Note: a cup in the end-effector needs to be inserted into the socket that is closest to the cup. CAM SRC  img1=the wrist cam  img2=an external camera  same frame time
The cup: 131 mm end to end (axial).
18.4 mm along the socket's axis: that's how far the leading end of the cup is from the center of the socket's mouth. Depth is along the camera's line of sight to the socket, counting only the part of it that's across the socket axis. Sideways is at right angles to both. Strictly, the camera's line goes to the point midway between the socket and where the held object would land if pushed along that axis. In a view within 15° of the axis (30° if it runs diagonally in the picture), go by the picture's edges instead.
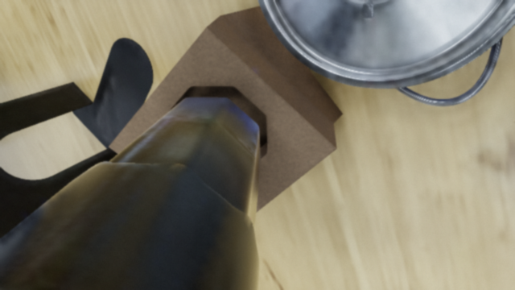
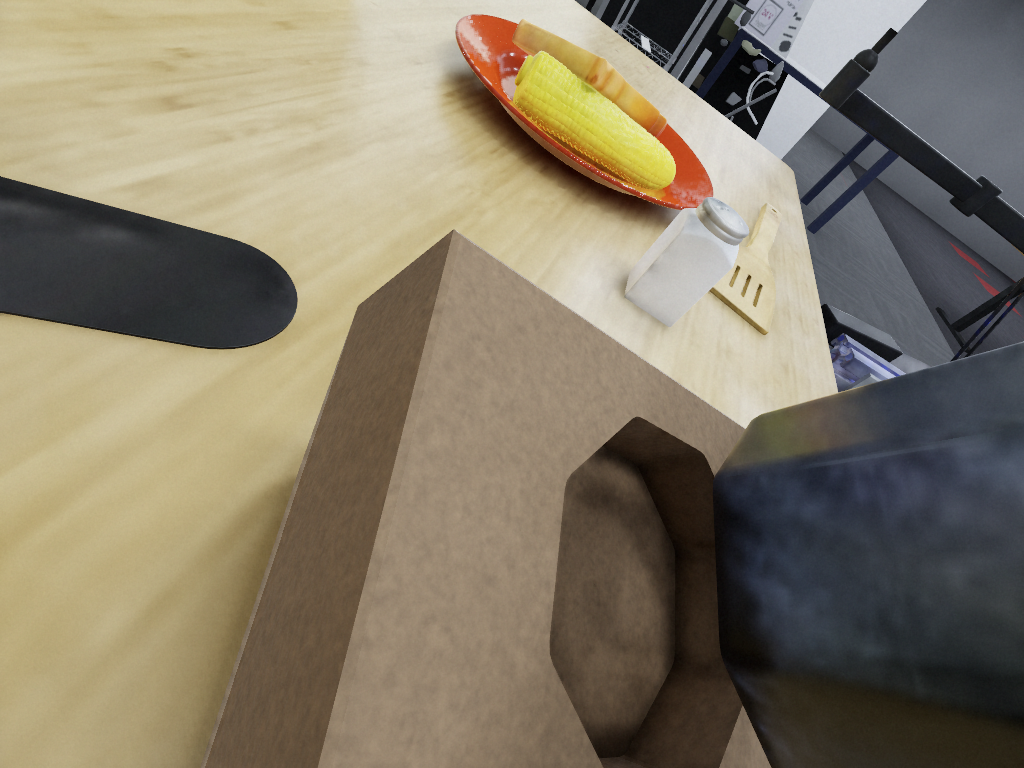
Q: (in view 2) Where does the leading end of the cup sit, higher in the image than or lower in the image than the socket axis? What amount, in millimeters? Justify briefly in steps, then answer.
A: Leading end at [793, 589], socket at [671, 590]
Gap along the axis ≈ 18.4 mm
Pushed straight in, it lands at [685, 583]
Its miss has a component of 8.3 px up in the image
Scale that way ≈ 6.05 px/mm
Offset = 8.3 / 6.05 = 1.4 mm
Final answer: higher, 1.4 mm

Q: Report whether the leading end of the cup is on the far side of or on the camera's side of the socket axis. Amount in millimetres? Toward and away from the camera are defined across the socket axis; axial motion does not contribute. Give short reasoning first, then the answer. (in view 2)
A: View 2: leading end at [793, 589], socket at [671, 590]
View 1: leading end at [212, 142], socket at [217, 133]
Let g be the gap along the axis, d the offset away from view 2's camera, and s the offset downward in view 2
s ≈ -1.4 mm
In view 2 it looks 18.1 mm out along the axis: 0.85 g + 0.53 d = 18.1
In view 1 it looks 5.0 mm out along the axis: 0.5 g - 0.85 d + 0.16 s = 5.0
Solving: g = 18.4 mm, d = 4.7 mm
Final answer: far side, 4.7 mm

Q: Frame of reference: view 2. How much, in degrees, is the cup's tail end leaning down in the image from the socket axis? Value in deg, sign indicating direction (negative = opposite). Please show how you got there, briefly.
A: Leading end at [793, 589]
20 mm back along its center line: [962, 597]
If it were straight, that would be at [962, 600]
The difference has a component of 2.8 px up in the image
At about 8.85 px/mm, that's 2.8 / 8.85 = 0.3 mm
Its tail end leans asin(0.3 / 20) = 1° that way, so its leading end points down in the image
Final answer: -1

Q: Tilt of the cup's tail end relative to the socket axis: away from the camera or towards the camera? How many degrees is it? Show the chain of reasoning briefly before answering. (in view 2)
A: Leading end at [793, 589]
20 mm back along its center line: [962, 597]
If it were straight, that would be at [962, 600]
The difference has a component of 0.5 px away from the camera
At about 1.68 px/mm, that's 0.5 / 1.68 = 0.3 mm
Its tail end leans asin(0.3 / 20) = 1° that way, so its leading end points towards the camera
Final answer: away, 1 degree

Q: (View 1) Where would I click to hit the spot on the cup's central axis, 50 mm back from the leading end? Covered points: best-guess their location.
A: [183, 197]

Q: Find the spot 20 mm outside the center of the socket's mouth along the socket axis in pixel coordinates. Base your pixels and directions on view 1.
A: [209, 150]

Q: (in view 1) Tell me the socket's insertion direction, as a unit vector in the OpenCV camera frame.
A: [0.12, -0.48, 0.87]

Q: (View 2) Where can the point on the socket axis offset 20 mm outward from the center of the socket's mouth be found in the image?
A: [792, 599]

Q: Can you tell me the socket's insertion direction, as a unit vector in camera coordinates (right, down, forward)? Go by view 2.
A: [-0.66, 0.23, 0.72]

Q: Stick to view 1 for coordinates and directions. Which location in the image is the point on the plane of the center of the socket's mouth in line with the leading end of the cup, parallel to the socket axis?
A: [219, 126]
